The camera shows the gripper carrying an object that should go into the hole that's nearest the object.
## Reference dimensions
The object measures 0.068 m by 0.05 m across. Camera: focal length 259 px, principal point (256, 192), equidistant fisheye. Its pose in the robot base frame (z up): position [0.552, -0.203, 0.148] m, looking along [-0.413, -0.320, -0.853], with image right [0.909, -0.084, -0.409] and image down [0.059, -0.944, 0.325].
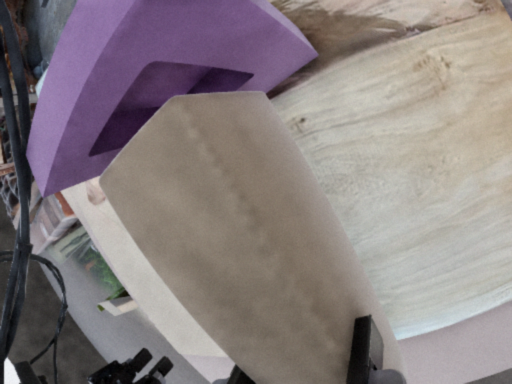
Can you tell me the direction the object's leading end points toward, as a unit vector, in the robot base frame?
[-0.47, 0.88, 0.06]
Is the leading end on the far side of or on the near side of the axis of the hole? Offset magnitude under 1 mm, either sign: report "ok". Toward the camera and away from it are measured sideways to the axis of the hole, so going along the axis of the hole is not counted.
Near side
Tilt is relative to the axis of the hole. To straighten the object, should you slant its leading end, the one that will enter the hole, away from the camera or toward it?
away
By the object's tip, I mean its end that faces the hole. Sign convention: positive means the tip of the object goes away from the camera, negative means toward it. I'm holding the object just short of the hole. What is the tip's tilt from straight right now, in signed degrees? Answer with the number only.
-4
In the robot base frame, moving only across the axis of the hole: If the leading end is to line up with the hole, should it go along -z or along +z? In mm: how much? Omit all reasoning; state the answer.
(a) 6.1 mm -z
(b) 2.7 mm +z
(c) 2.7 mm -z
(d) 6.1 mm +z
c
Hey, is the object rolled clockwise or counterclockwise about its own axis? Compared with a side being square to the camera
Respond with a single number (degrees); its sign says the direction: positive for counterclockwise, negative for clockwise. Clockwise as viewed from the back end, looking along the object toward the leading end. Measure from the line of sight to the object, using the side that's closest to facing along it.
35
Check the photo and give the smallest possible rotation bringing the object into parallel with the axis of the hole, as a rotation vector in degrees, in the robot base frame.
[-3, -2, 2]
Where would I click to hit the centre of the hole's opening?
(177, 107)
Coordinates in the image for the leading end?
(186, 125)
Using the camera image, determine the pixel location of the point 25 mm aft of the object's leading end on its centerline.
(219, 178)
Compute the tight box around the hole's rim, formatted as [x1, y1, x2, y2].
[86, 60, 256, 158]
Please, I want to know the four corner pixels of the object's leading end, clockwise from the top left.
(171, 92), (262, 88), (193, 140), (94, 180)
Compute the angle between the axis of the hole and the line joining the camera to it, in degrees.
69
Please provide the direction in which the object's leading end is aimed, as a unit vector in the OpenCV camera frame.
[-0.53, -0.84, -0.14]
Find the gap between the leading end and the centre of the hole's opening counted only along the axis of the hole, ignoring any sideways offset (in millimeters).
9.8
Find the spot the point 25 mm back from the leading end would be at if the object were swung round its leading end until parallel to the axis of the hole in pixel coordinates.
(219, 178)
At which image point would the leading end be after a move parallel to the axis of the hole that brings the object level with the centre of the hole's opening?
(174, 106)
